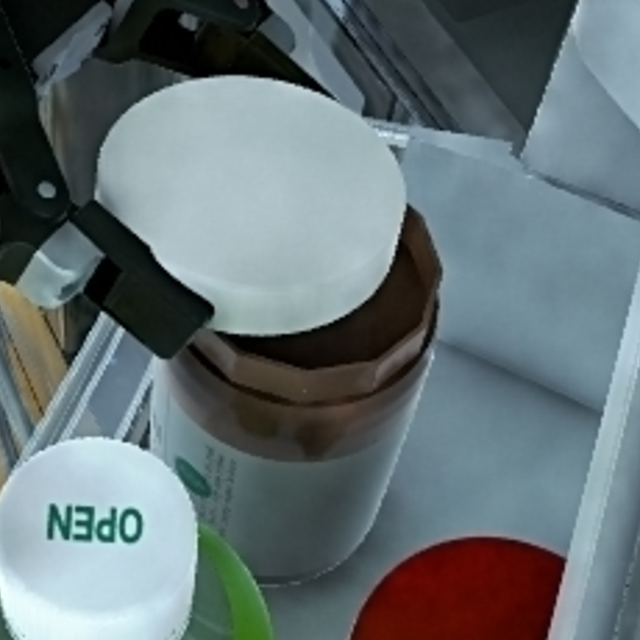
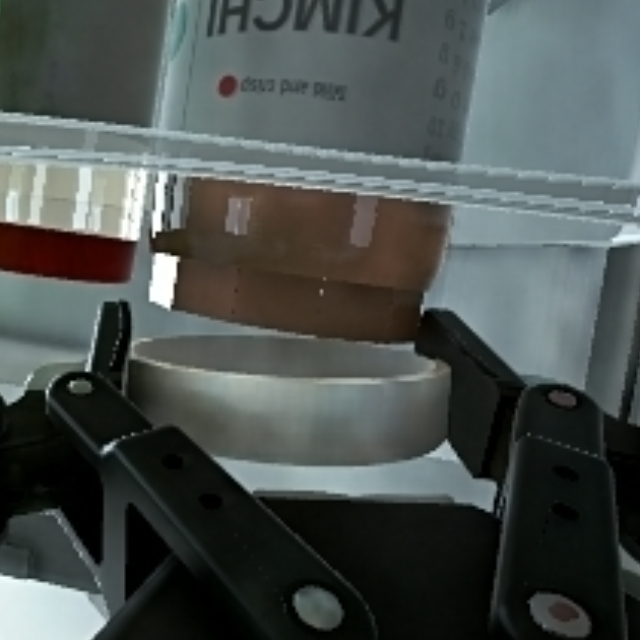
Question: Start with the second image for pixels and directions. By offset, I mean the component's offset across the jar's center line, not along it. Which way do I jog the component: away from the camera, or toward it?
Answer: away
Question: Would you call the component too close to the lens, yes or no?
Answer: Yes
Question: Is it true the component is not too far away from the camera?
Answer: Yes
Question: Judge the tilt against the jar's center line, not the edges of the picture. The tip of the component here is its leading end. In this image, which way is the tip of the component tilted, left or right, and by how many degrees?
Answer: Left, 6.6 degrees
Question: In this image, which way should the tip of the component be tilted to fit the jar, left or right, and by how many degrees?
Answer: Right, 6.6 degrees
